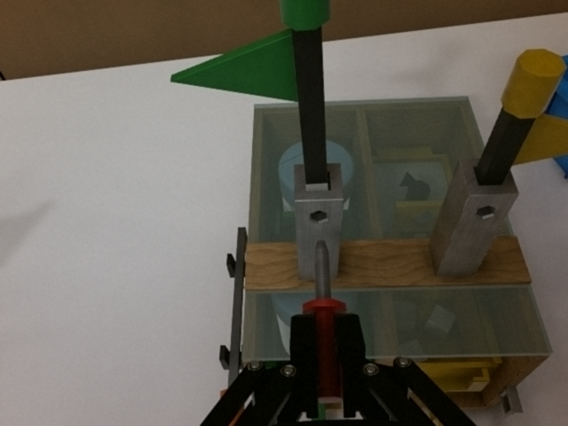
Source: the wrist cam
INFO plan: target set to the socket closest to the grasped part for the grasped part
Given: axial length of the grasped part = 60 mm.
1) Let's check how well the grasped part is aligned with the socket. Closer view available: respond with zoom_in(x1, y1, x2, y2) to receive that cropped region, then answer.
zoom_in(270, 140, 410, 280)
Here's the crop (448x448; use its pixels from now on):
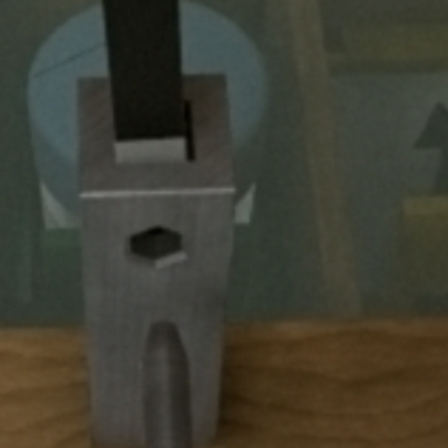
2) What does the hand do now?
Tilt the grasped part's back end 5.1° towards the camera, pivoting on its leading end. Shift the grasped part 5.0 mm away from the camera. Then slide it straight in.
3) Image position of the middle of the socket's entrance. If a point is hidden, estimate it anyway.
(156, 247)
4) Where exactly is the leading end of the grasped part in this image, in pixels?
(162, 325)
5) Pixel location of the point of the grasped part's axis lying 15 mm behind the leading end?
(168, 437)
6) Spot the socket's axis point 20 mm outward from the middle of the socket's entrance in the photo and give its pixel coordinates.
(163, 377)
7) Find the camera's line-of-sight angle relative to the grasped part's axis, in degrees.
62.5°
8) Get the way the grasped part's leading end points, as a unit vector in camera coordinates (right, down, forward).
[0.00, -0.86, 0.51]
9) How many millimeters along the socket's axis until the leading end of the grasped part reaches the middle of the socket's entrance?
15.5 mm
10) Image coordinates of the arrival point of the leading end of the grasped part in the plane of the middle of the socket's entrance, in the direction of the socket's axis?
(157, 225)
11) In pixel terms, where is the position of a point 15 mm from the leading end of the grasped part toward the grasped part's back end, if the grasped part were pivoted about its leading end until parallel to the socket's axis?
(168, 432)
